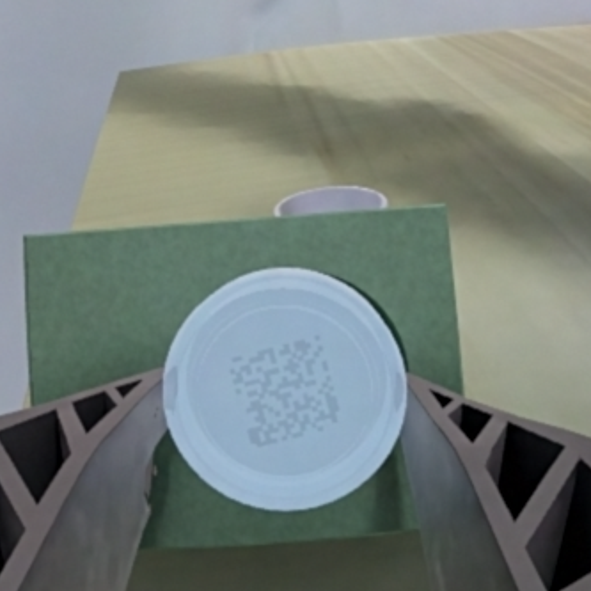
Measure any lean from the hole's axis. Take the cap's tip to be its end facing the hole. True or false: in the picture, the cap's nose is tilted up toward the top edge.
True

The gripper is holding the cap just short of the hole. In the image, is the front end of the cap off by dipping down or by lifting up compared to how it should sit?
up

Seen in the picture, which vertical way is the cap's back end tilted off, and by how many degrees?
Down, 9°

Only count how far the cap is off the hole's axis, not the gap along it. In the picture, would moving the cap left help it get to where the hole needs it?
No
